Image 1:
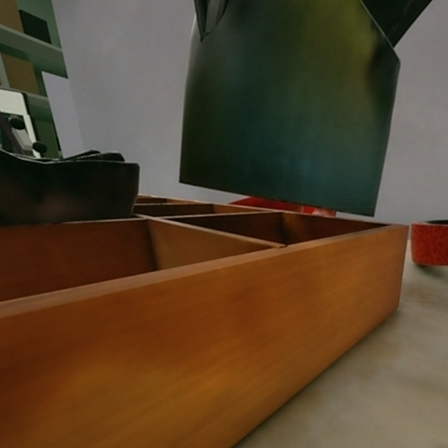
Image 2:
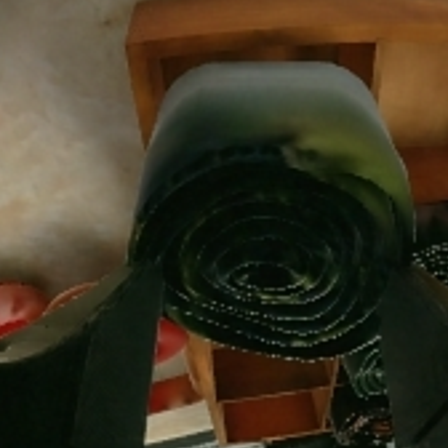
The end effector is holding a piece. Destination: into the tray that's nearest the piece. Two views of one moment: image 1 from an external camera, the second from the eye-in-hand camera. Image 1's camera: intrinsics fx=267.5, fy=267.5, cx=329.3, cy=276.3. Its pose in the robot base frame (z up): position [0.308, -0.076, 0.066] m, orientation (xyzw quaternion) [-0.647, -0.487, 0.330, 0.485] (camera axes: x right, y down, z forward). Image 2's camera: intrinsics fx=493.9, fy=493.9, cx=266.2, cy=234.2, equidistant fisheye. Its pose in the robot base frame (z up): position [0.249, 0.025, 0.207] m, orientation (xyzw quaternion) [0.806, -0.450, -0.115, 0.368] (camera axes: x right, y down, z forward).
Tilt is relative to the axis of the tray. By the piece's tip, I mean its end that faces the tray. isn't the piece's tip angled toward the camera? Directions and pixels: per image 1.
yes

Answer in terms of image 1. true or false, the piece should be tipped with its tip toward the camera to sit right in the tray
false

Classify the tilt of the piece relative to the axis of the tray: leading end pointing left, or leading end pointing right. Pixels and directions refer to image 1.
Left

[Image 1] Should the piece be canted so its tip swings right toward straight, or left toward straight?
Right

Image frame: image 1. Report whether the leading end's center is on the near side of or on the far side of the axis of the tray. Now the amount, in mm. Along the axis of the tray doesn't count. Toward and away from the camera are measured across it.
Far side, 0.8 mm

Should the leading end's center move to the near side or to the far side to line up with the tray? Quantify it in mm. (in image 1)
Near side, 0.8 mm
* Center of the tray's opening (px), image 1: (282, 222)
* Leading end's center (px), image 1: (283, 203)
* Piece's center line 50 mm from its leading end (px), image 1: (297, 89)
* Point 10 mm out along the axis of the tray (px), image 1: (282, 201)
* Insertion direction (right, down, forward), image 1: [-0.05, 0.95, 0.31]
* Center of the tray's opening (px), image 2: (267, 143)
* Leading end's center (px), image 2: (268, 157)
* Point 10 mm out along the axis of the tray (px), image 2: (271, 158)
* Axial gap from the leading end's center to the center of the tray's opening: 9.0 mm
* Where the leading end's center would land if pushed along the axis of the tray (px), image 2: (265, 144)
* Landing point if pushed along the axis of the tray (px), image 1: (283, 221)
